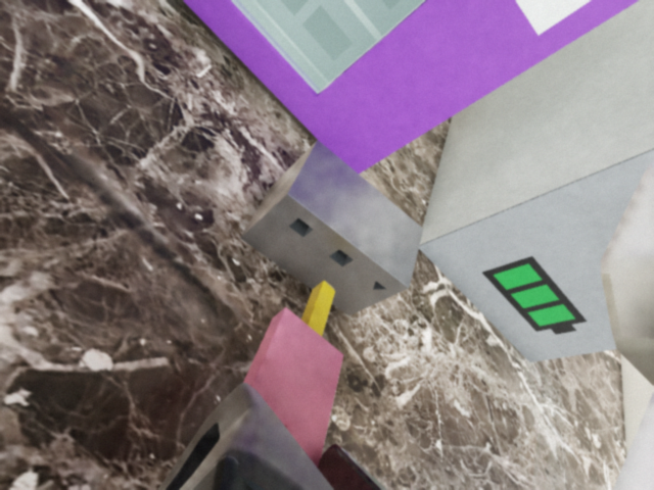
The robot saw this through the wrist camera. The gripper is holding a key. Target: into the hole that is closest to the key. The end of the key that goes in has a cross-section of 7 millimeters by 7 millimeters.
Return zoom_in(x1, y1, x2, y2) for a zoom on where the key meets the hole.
zoom_in(270, 190, 430, 350)
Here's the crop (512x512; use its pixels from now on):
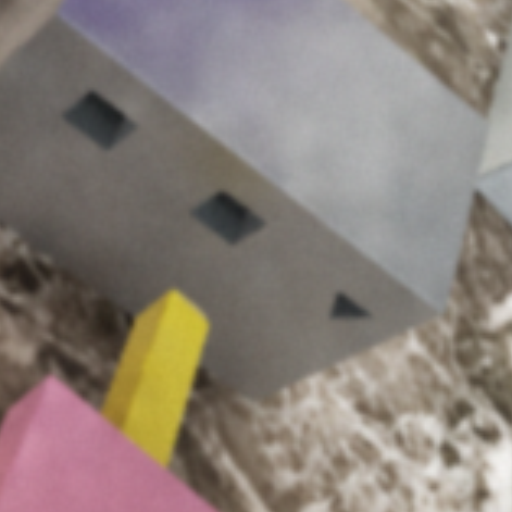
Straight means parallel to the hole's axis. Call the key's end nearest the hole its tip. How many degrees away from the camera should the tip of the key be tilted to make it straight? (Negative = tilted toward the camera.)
-18.8°
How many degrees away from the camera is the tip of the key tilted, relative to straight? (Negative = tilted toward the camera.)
18.8°
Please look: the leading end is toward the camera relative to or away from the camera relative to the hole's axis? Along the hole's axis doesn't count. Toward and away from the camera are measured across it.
Away
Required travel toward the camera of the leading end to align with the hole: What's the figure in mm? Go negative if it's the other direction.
5
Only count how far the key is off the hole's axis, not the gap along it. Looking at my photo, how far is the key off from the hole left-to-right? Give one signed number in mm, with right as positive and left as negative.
-2 mm
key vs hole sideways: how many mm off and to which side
2 mm, left
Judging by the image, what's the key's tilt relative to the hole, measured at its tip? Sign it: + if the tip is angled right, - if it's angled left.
-2.1°
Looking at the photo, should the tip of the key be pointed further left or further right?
It should be pointed further right.
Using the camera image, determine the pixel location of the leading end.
(176, 308)
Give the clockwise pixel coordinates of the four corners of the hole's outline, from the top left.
(188, 212), (222, 189), (267, 224), (232, 245)
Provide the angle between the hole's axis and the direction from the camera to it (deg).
51.6
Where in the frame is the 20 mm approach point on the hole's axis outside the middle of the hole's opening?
(182, 336)
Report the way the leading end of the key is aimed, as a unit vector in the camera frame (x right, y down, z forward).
[0.19, -0.50, 0.85]
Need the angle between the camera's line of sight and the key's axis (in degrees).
37.0
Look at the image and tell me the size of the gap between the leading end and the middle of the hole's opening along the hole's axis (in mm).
13
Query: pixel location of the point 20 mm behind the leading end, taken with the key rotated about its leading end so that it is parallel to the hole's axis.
(126, 436)
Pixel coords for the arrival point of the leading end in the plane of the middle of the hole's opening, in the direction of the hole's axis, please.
(205, 235)
